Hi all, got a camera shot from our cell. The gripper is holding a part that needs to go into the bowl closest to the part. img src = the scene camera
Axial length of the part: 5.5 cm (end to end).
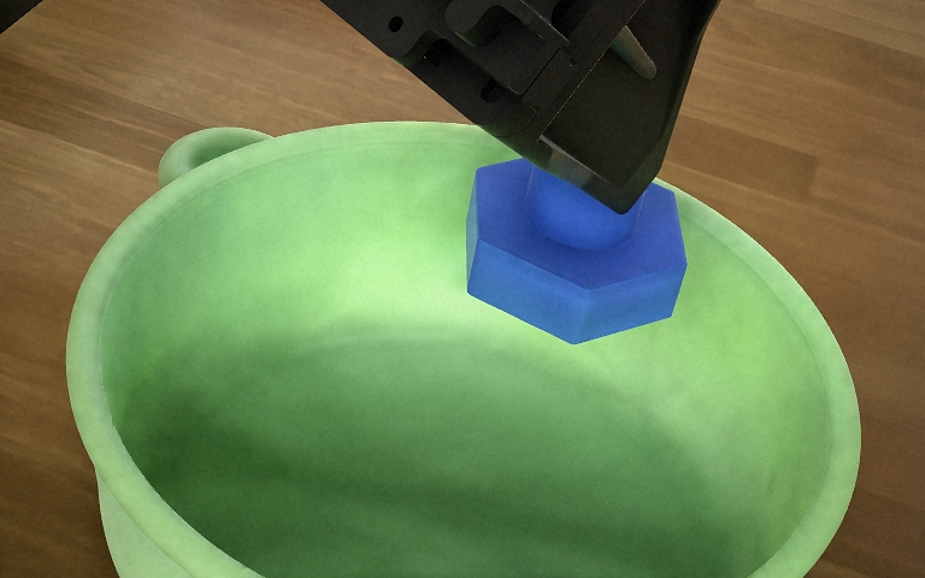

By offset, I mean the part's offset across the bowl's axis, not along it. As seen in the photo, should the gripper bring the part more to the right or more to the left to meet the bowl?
It should bring it more to the left.

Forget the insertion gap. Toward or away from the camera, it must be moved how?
Toward the camera

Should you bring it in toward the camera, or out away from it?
In toward the camera

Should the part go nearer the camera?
Yes
